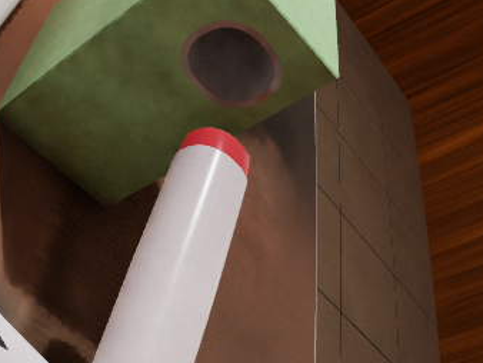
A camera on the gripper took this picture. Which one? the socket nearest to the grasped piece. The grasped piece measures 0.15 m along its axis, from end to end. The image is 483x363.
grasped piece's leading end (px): (217, 149)
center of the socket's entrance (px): (231, 65)
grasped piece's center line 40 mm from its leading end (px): (157, 325)
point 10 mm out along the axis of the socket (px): (226, 94)
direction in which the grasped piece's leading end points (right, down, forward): [0.29, -0.77, 0.57]
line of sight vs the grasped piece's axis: 52 degrees
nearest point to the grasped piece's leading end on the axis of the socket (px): (222, 120)
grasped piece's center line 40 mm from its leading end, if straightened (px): (190, 313)
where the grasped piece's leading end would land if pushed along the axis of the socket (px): (226, 94)

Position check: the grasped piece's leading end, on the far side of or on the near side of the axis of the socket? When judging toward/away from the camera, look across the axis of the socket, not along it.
far side

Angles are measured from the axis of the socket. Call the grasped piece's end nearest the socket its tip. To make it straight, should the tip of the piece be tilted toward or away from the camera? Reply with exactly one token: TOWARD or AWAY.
AWAY

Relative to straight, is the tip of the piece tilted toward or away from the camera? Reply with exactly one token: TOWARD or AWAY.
TOWARD

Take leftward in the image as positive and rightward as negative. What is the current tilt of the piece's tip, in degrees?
-7°

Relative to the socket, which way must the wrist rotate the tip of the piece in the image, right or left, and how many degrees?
Left, 7 degrees
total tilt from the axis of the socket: 12 degrees
